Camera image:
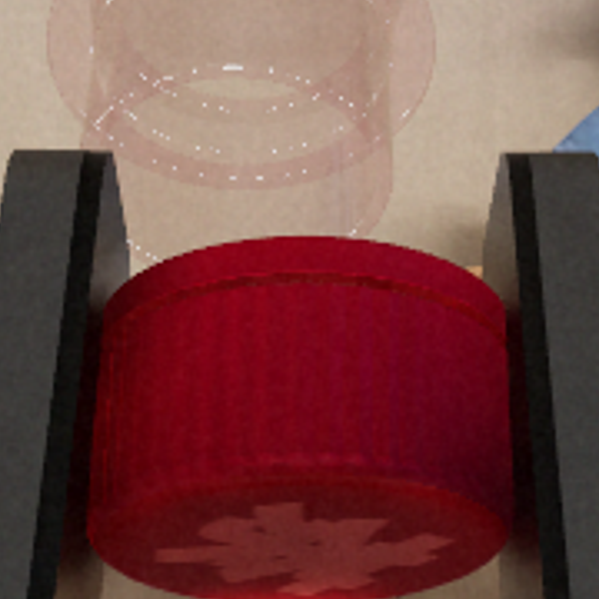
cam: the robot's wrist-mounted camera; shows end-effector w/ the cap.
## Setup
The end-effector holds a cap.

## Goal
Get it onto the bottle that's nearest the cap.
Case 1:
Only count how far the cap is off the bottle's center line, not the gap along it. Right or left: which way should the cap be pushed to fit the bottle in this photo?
It should be pushed to the left.

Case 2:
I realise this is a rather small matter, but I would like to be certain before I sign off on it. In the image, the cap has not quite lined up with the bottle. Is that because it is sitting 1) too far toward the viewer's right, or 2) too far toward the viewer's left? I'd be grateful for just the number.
1

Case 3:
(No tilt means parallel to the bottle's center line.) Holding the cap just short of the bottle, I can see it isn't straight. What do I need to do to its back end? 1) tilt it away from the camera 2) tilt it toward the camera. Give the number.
2
